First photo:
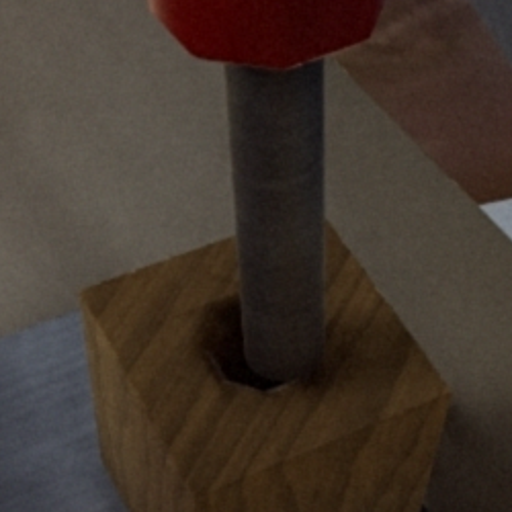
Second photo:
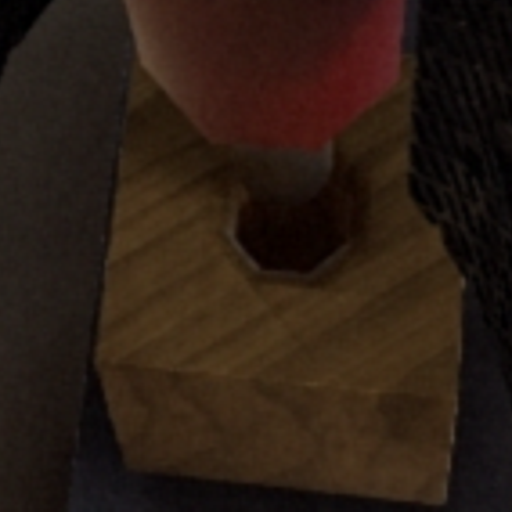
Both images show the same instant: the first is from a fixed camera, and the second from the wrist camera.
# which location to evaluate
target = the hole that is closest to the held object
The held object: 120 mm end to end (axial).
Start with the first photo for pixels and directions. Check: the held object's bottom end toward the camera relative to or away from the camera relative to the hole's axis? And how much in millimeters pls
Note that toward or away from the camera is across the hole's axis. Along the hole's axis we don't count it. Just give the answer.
Toward, 2.8 mm

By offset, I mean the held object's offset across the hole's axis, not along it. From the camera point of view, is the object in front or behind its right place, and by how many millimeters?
In front, 2.8 mm

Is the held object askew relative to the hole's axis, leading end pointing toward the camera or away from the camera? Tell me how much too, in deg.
Toward, 6°

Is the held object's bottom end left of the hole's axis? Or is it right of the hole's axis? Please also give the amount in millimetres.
Right, 2.6 mm

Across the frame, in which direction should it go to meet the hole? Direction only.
left

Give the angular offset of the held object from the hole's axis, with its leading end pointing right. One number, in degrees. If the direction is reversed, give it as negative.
5

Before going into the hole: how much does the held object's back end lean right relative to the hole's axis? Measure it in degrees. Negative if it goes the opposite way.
-5
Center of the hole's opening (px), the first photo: (261, 339)
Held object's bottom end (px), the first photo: (285, 355)
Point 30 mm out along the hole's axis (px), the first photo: (273, 124)
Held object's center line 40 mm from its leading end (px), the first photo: (271, 10)
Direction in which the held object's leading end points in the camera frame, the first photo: [0.04, 0.64, 0.77]
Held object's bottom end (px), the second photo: (282, 159)
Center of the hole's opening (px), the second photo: (288, 206)
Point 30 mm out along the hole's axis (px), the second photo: (279, 65)
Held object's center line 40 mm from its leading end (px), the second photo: (272, 25)
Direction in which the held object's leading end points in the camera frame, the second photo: [0.10, 0.43, 0.90]
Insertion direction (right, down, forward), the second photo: [0.10, 0.54, 0.83]
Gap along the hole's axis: 1.1 mm
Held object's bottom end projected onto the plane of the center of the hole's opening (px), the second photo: (283, 163)
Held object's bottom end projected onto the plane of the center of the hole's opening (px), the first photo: (284, 361)
